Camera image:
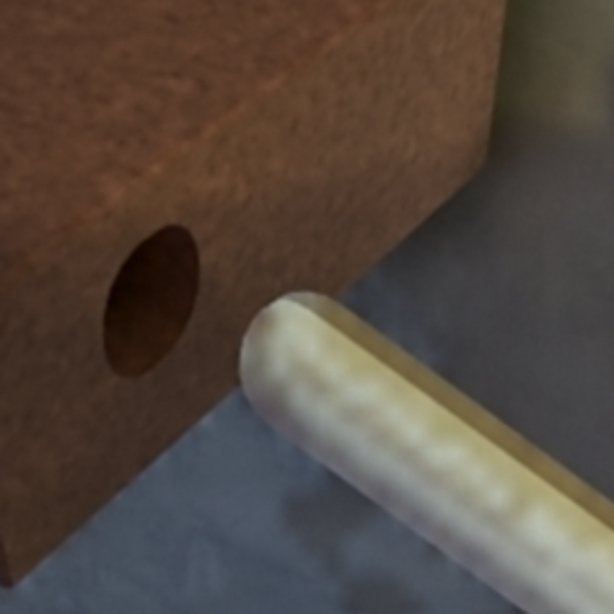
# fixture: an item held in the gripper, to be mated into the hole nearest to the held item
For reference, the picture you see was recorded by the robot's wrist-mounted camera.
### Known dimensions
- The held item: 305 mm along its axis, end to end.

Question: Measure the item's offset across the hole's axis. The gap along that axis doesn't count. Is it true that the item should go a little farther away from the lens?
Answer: Yes
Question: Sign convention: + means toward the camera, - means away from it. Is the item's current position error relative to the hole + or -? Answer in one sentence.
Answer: The error is +.
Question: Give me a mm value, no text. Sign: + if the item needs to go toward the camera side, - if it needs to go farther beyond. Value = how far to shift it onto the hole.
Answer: -6
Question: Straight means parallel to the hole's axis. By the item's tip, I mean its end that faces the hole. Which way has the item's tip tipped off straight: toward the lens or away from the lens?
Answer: Away from the lens, by 2°.
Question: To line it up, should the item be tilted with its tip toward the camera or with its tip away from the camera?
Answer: Tilt it 2° with its tip toward the camera.
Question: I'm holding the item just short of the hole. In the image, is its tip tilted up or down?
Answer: Up
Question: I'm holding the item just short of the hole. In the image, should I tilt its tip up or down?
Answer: Down
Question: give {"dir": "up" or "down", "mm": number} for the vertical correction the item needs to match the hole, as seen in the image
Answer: {"dir": "down", "mm": 2}
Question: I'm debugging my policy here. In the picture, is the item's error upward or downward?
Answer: Upward
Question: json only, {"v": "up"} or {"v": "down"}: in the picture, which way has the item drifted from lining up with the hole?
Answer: {"v": "up"}
